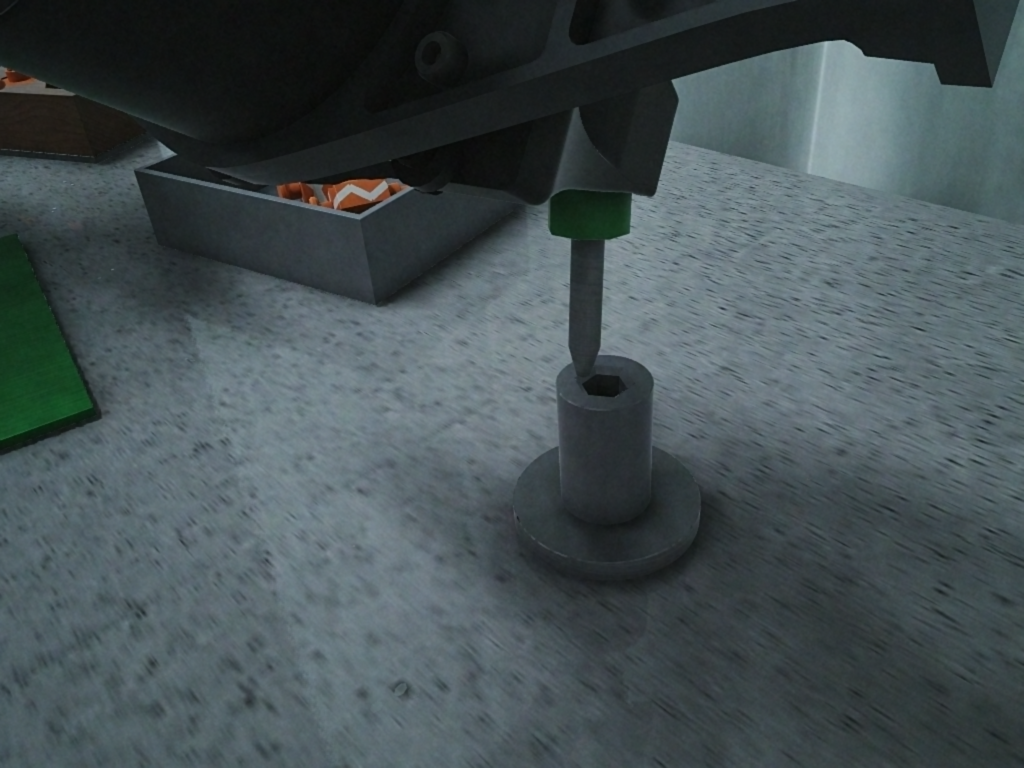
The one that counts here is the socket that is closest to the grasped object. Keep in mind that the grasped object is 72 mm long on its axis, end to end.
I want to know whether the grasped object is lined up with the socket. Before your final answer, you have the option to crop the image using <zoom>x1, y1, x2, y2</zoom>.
<zoom>440, 240, 680, 480</zoom>
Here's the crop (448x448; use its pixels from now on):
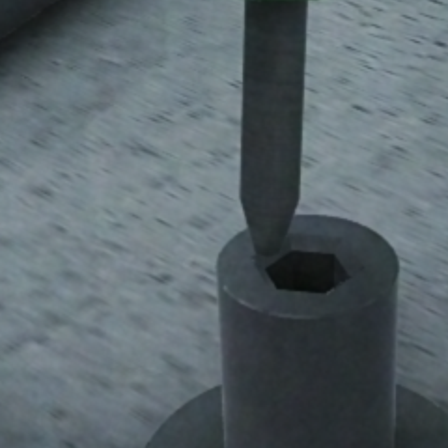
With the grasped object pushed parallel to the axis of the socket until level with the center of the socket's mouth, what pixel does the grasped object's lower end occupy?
x=268, y=277
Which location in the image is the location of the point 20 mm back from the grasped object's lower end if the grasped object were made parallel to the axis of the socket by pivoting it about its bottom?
x=263, y=103
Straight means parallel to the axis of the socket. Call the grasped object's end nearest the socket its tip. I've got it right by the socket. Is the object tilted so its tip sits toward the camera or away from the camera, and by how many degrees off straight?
Tip toward the camera, 12°
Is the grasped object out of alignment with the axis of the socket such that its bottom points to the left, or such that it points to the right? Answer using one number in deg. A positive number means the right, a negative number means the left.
-3
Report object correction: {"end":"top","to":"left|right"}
{"end":"top","to":"left"}
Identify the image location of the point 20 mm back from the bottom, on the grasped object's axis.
x=273, y=89
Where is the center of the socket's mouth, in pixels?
x=307, y=262
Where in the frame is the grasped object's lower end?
x=267, y=252
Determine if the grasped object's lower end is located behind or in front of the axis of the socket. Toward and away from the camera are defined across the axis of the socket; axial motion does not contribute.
in front
